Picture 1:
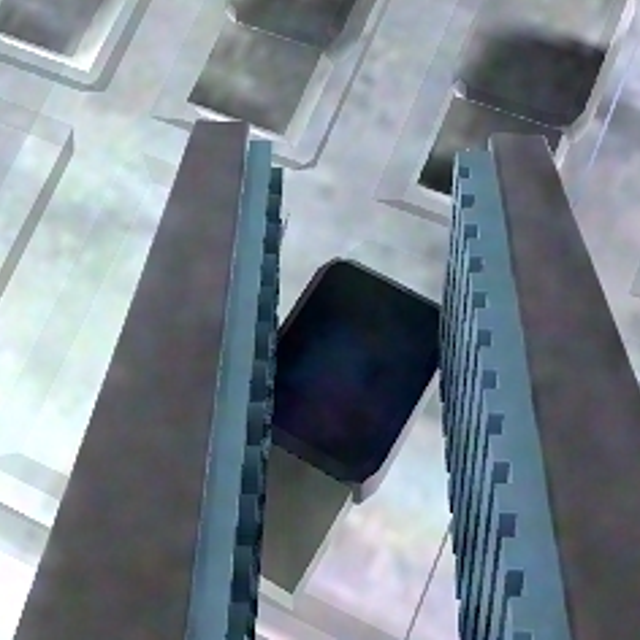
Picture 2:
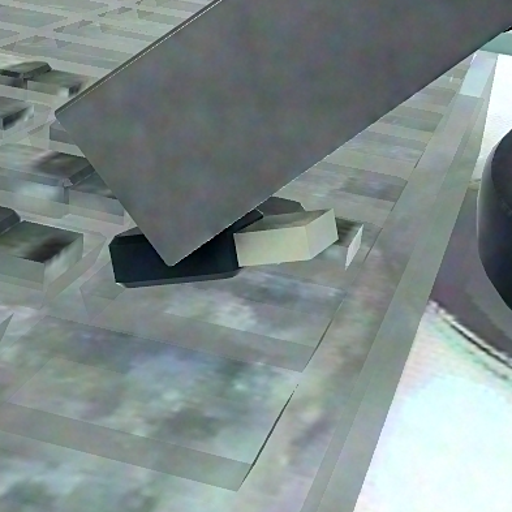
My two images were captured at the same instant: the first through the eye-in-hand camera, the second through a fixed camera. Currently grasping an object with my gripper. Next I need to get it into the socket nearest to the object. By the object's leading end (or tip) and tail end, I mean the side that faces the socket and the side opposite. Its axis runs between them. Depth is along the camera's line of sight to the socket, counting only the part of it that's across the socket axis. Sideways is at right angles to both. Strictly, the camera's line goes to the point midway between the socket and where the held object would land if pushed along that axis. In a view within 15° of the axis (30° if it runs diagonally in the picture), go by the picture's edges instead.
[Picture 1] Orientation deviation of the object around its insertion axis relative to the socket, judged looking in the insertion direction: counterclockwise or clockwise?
clockwise

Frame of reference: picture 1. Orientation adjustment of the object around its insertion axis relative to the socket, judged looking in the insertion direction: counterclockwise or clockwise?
counterclockwise

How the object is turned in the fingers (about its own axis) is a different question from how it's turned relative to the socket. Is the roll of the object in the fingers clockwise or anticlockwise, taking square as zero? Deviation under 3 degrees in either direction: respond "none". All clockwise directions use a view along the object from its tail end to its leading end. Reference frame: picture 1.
clockwise

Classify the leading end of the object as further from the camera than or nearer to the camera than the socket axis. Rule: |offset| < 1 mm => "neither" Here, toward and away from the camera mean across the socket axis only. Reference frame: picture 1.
further

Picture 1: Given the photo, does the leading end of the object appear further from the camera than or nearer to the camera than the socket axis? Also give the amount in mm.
3 mm further

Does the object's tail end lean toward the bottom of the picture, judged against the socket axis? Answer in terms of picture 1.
no

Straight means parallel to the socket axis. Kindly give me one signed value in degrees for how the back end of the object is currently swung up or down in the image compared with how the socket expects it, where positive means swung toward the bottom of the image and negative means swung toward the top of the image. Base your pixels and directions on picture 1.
-20°

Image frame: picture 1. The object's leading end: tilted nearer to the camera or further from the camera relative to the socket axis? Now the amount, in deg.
8 degrees further

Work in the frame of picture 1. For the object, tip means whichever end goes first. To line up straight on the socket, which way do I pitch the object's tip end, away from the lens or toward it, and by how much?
Toward the lens, 8°
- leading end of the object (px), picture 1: [318, 437]
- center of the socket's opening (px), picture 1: [375, 437]
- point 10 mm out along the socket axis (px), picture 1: [348, 422]
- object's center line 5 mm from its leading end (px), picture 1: [319, 415]
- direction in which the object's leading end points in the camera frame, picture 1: [-0.05, 0.63, 0.78]
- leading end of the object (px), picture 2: [228, 269]
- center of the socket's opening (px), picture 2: [218, 289]
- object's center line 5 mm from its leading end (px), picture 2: [221, 233]
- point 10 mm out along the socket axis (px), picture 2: [225, 225]
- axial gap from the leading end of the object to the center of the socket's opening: 5 mm
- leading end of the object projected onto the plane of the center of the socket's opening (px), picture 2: [224, 303]
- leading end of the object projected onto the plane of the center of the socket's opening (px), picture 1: [333, 444]

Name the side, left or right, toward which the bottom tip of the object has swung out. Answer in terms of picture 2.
right

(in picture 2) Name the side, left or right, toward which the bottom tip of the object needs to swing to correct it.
left
